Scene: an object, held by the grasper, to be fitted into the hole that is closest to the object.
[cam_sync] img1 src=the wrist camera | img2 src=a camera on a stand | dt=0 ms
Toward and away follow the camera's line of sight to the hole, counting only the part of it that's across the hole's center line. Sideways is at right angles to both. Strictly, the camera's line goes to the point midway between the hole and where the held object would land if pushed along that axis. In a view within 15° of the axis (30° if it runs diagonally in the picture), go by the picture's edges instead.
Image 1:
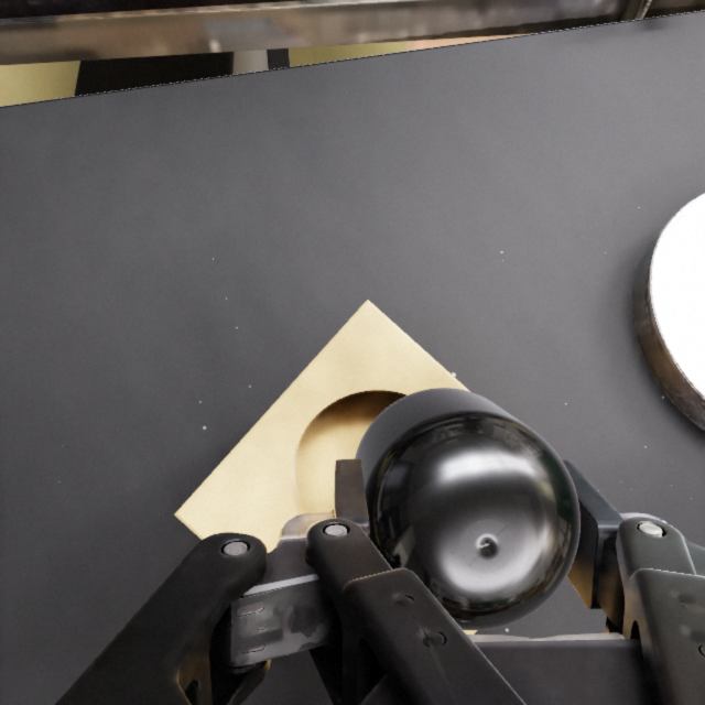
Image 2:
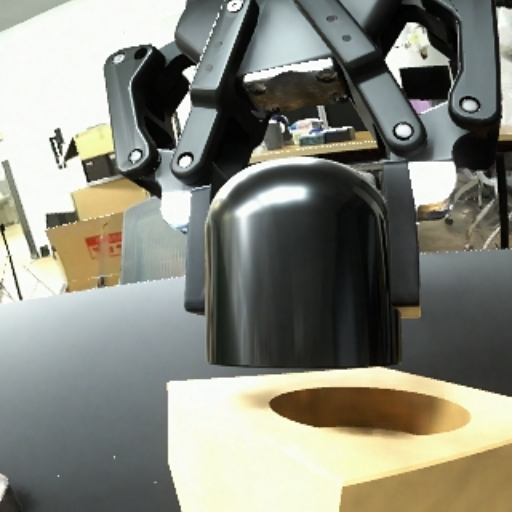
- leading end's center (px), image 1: [442, 476]
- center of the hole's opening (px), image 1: [378, 477]
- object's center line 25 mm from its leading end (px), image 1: [460, 504]
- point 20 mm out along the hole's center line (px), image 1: [380, 492]
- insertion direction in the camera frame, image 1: [0.01, 0.00, 1.00]
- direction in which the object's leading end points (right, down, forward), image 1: [-0.03, -0.07, 1.00]
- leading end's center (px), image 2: [303, 361]
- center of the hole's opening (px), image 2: [370, 406]
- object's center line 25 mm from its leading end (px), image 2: [301, 267]
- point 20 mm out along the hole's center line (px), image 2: [374, 329]
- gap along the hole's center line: 10.9 mm
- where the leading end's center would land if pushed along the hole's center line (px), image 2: [302, 402]
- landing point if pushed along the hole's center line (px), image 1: [437, 469]
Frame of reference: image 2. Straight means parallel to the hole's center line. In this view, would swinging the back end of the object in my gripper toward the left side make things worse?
Yes
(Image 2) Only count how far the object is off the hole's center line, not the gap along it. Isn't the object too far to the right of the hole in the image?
No
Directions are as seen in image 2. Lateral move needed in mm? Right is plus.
18.8 mm
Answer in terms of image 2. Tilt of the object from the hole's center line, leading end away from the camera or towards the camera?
towards
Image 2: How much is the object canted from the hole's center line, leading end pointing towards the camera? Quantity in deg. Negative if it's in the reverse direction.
+4
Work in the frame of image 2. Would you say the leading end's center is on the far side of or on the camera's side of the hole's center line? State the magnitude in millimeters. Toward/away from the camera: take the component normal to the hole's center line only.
0.9 mm to the far side
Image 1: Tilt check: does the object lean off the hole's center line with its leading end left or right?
left
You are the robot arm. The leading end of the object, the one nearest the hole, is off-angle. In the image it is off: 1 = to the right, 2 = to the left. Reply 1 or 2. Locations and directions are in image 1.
2
